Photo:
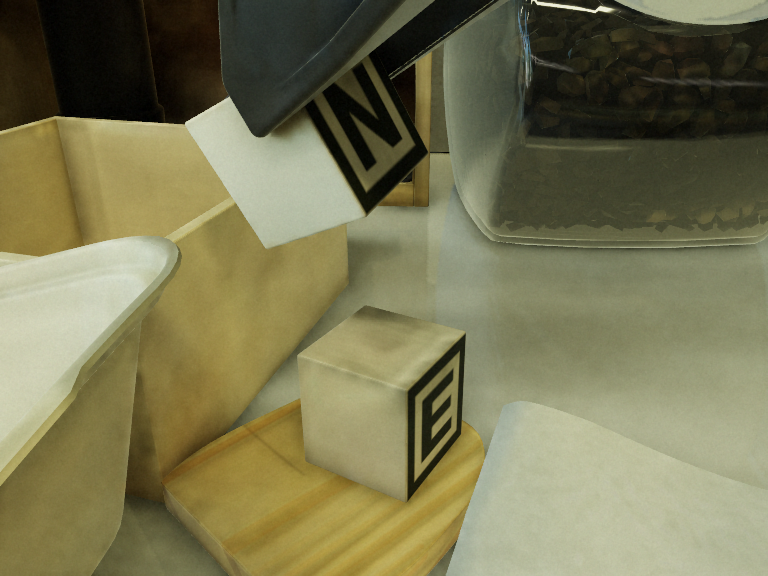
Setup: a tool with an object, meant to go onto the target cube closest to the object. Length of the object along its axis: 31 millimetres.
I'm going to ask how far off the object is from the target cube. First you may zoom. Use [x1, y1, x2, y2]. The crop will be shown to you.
[130, 50, 560, 480]
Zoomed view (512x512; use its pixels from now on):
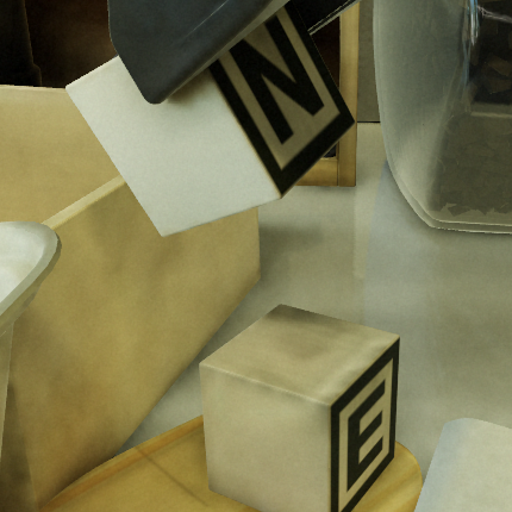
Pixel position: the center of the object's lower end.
(260, 181)
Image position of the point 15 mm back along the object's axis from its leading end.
(218, 107)
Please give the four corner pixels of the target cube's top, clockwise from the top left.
(197, 361), (280, 300), (401, 334), (330, 406)
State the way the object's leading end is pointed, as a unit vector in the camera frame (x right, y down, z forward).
[0.47, 0.81, 0.34]
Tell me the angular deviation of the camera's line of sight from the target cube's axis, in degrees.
60
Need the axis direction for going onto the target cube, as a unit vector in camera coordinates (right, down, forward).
[0.01, 0.90, 0.44]
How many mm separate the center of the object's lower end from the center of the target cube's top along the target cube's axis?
33.2 mm
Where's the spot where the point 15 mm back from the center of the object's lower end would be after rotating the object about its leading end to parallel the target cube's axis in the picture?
(257, 98)
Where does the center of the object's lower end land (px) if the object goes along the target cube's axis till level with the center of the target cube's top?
(265, 340)
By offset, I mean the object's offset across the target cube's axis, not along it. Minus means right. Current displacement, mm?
7.3 mm
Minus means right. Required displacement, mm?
-7.3 mm
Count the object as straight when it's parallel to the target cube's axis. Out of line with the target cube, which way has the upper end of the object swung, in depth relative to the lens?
Away from the lens
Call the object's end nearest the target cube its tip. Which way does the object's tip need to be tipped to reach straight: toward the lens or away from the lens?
Away from the lens, by 4°.
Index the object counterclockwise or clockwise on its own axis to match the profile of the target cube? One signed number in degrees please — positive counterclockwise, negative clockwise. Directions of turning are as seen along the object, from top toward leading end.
-1
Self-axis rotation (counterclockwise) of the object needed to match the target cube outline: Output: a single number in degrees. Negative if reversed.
-1
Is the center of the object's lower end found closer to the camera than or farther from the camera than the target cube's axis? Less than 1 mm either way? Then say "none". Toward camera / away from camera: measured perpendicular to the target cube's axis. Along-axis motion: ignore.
farther
